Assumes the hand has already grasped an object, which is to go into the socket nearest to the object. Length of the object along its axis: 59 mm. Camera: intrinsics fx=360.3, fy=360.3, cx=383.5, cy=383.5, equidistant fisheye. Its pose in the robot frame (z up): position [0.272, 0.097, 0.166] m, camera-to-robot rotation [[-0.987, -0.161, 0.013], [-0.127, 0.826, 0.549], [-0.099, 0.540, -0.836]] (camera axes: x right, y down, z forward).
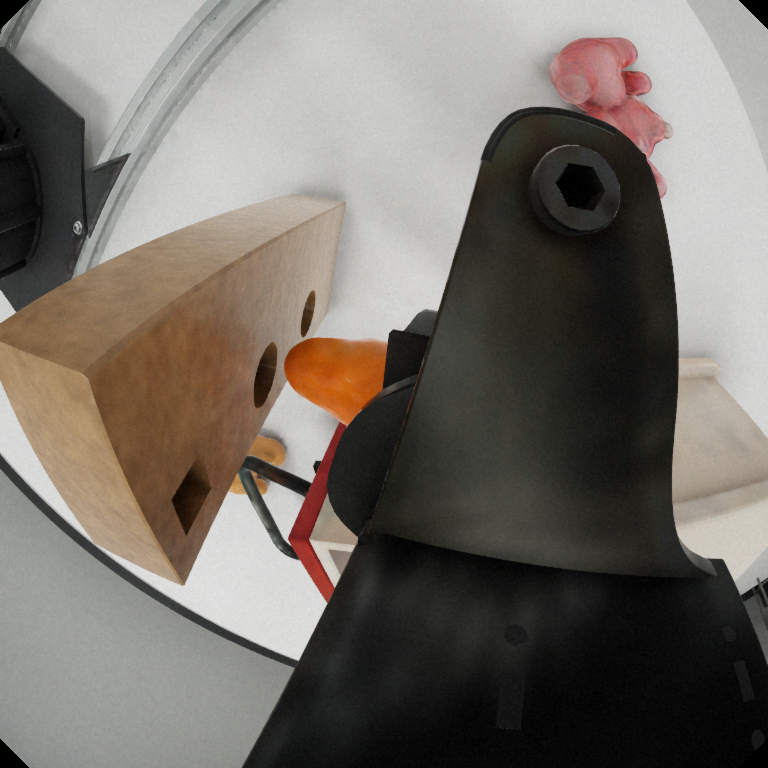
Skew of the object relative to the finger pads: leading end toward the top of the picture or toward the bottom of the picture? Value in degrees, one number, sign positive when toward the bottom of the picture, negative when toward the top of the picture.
-8
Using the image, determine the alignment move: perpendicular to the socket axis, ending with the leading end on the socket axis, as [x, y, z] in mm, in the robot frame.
[0.6, 7.7, -1.3]
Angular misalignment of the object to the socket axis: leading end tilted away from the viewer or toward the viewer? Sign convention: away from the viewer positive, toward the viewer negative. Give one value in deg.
9
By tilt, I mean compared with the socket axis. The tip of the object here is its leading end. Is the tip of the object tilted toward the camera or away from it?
away
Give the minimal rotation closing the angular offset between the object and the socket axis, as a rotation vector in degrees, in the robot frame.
[-1, -10, -1]
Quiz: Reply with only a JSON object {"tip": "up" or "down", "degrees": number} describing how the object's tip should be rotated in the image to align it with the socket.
{"tip": "down", "degrees": 5}
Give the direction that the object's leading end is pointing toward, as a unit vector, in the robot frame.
[0.98, -0.07, -0.17]
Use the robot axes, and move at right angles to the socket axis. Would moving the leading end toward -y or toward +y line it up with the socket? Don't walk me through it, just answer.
+y
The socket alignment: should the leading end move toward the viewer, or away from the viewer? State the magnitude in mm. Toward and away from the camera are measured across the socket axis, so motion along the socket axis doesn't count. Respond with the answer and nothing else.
5.5 mm away
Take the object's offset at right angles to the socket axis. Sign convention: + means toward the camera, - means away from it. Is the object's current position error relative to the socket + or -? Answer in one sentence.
The error is +.
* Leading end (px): (286, 359)
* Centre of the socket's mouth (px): (265, 375)
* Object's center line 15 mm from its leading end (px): (338, 376)
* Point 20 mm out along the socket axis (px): (333, 391)
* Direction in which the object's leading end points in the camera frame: [-0.94, -0.31, 0.12]
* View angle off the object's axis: 67 degrees
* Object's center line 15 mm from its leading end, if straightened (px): (341, 371)
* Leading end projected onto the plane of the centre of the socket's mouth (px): (264, 354)
